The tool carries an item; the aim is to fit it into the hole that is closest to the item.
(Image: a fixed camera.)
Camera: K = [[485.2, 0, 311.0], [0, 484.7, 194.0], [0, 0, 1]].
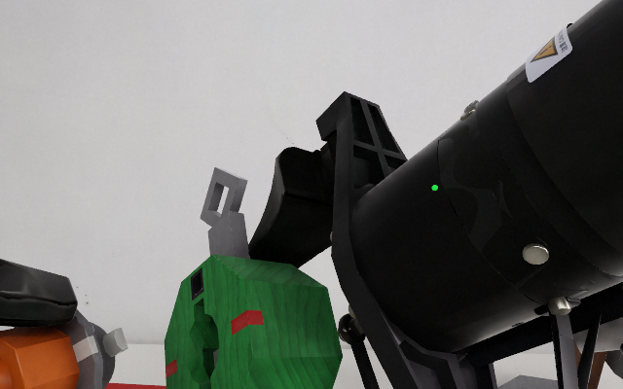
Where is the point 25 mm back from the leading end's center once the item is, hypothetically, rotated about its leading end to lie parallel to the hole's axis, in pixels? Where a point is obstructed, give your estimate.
(4, 358)
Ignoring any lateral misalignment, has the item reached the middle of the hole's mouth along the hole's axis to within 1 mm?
no
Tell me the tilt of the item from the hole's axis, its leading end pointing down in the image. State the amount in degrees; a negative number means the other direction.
-12
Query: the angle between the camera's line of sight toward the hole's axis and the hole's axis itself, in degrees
62°
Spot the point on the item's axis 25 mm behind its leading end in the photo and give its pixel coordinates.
(17, 378)
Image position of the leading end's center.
(92, 356)
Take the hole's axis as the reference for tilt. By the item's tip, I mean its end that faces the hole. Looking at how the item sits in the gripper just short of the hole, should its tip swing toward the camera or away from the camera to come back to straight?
Its tip should swing 23° toward the camera.
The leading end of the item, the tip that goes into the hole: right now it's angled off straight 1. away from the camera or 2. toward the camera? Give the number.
1
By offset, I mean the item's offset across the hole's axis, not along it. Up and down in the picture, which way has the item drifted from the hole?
Down
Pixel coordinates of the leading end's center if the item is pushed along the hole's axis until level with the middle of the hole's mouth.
(202, 354)
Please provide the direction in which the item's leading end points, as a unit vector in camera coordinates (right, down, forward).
[0.44, 0.06, 0.90]
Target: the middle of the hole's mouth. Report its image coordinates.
(202, 348)
